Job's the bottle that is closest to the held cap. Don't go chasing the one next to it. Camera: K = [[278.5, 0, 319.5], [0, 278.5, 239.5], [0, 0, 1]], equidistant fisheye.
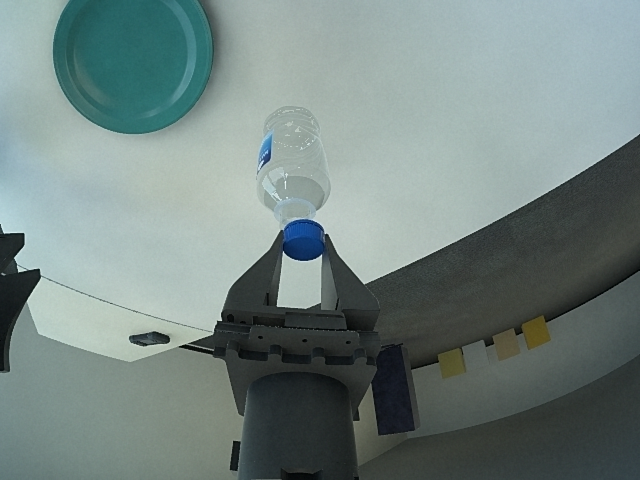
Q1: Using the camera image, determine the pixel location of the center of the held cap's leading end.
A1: (303, 233)
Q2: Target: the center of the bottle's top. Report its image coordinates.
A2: (295, 226)
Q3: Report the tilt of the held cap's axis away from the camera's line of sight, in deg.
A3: 50 degrees
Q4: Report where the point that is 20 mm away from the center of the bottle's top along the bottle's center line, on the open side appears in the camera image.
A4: (296, 249)
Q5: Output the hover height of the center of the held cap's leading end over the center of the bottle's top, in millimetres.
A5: 4.3 mm
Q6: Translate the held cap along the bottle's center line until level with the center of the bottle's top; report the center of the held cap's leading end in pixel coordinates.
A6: (303, 228)
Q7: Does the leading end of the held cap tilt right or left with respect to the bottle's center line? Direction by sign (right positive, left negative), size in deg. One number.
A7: 4
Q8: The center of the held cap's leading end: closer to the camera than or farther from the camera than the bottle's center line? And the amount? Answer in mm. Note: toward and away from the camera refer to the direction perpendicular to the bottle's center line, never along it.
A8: farther, 3.1 mm
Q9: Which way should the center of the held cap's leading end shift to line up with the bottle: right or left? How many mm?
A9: left, 5.7 mm
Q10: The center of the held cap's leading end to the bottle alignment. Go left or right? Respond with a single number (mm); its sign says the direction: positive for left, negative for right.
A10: 5.7
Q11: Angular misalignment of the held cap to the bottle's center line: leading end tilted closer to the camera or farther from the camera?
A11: farther
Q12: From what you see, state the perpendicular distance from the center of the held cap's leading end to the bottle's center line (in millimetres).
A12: 6.5 mm
